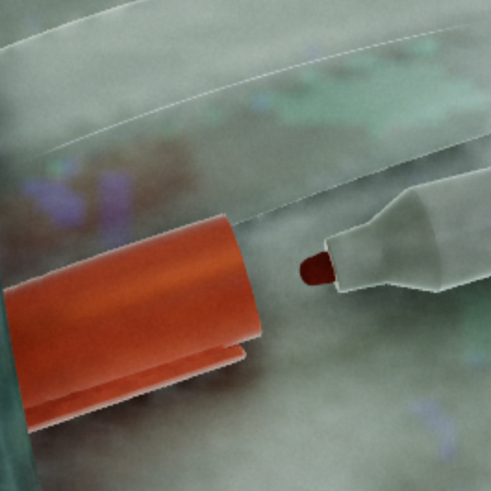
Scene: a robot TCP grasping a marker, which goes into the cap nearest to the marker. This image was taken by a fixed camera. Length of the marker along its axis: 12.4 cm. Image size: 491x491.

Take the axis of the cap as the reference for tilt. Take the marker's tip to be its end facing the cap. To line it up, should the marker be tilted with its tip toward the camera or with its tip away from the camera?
Tilt it 7.8° with its tip toward the camera.
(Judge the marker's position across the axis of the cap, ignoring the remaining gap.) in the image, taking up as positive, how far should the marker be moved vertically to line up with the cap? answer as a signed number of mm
+2.2 mm
